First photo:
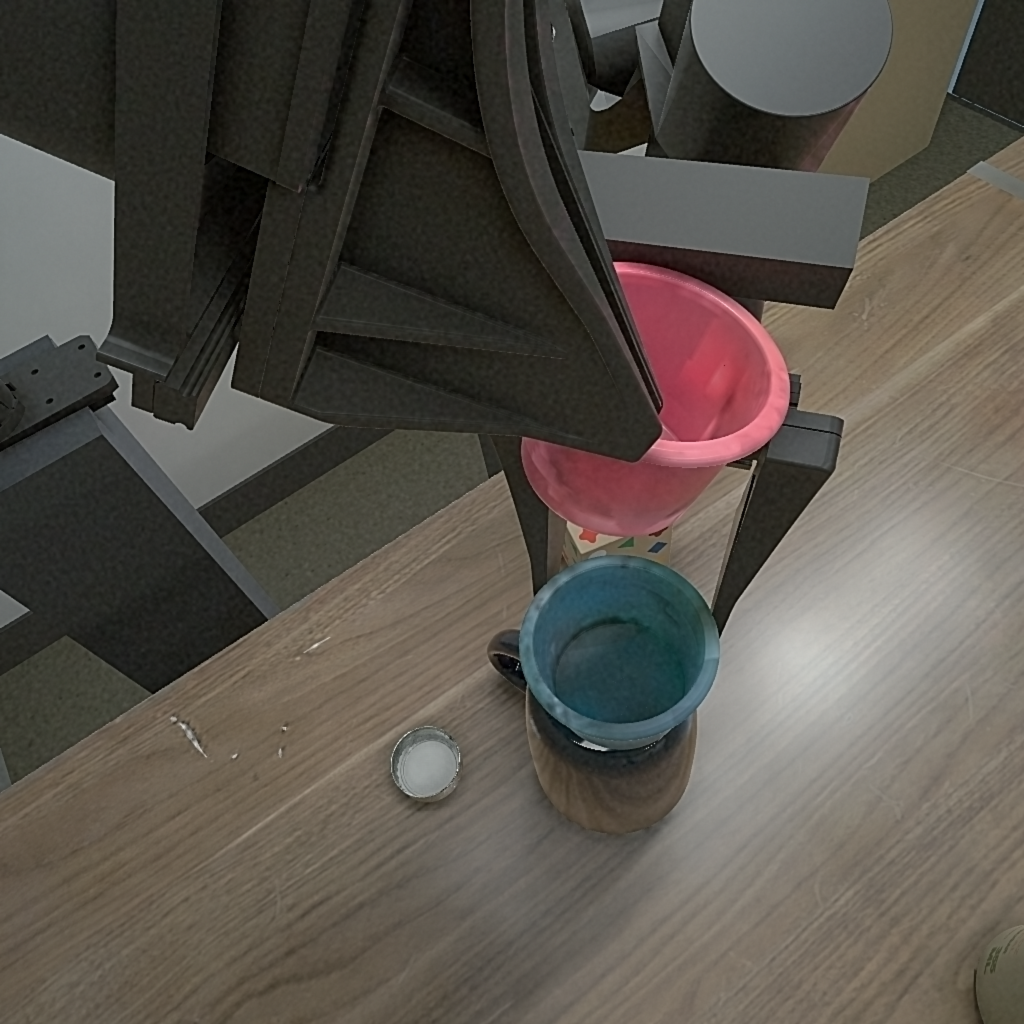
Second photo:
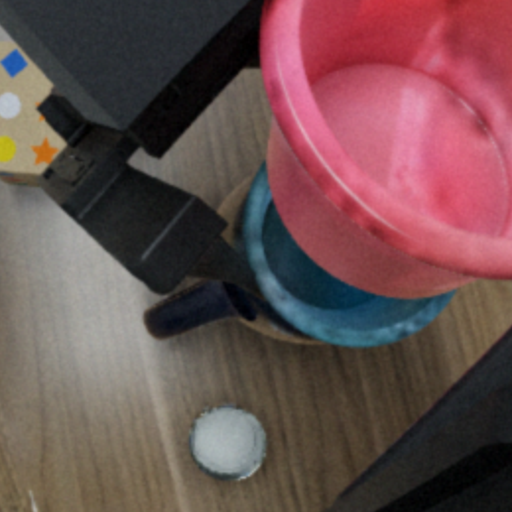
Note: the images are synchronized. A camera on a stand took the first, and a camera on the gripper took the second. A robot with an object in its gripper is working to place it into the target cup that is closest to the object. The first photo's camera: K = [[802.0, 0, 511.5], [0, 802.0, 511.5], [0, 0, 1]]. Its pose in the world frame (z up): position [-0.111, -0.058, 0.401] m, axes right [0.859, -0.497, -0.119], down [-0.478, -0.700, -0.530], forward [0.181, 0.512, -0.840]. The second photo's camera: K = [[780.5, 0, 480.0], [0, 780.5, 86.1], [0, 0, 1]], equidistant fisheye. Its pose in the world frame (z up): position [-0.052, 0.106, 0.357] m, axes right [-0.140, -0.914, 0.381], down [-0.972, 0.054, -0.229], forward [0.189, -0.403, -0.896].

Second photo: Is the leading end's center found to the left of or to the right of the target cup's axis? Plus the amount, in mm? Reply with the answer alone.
Left, 16.0 mm
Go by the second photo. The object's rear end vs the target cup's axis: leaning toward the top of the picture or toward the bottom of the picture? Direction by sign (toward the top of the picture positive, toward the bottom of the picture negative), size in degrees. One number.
17
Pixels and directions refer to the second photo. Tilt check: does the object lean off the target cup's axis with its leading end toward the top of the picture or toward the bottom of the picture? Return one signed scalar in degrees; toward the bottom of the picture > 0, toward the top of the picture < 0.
17
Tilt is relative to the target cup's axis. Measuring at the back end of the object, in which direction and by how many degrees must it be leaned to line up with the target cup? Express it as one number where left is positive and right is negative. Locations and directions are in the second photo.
+3°
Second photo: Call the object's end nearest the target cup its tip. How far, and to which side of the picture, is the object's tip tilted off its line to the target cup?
3° to the left
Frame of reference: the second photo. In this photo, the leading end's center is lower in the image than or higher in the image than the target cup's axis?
Higher
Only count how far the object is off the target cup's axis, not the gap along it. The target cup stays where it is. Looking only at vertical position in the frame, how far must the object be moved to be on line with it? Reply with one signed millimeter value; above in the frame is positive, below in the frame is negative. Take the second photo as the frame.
-5.3 mm
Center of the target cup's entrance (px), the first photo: (617, 639)
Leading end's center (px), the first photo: (608, 464)
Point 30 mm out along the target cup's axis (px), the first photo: (616, 605)
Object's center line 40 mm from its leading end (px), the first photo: (649, 367)
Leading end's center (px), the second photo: (393, 174)
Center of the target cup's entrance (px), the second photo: (361, 229)
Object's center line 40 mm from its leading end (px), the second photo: (472, 76)
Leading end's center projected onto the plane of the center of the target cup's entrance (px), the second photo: (313, 210)
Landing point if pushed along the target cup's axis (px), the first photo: (612, 599)
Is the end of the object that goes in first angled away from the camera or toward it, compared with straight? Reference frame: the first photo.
toward
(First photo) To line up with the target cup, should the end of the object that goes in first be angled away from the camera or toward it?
away
